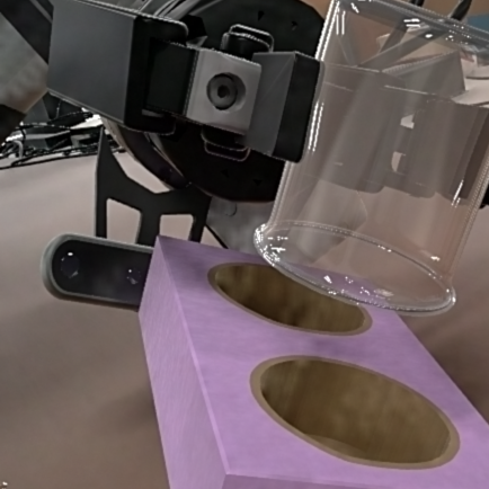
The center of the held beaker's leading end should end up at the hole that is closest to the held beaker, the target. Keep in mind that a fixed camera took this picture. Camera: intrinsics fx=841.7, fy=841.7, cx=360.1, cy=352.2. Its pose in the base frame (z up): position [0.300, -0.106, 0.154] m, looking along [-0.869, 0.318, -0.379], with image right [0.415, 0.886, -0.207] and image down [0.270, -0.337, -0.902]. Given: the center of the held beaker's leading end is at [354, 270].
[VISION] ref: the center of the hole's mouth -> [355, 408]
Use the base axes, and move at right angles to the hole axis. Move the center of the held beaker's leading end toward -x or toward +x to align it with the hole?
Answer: +x

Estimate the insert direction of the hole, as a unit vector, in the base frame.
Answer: [-0.20, -0.46, -0.87]

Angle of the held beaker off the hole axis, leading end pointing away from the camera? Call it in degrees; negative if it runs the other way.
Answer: 2

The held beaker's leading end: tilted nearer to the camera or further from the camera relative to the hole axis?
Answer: Further

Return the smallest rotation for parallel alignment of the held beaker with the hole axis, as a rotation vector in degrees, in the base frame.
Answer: [-1, -2, 1]

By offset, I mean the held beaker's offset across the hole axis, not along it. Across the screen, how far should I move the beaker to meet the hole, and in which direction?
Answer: 11.4 mm to the right

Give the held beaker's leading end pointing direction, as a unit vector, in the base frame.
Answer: [-0.23, -0.44, -0.87]
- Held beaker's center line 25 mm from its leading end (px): [388, 168]
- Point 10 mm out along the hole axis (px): [368, 373]
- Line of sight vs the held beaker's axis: 72°
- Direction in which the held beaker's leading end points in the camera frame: [-0.31, 0.87, 0.39]
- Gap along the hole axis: 34.1 mm
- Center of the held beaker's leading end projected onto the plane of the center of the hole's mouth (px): [312, 395]
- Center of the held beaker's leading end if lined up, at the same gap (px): [400, 284]
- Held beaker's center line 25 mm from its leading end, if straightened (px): [388, 168]
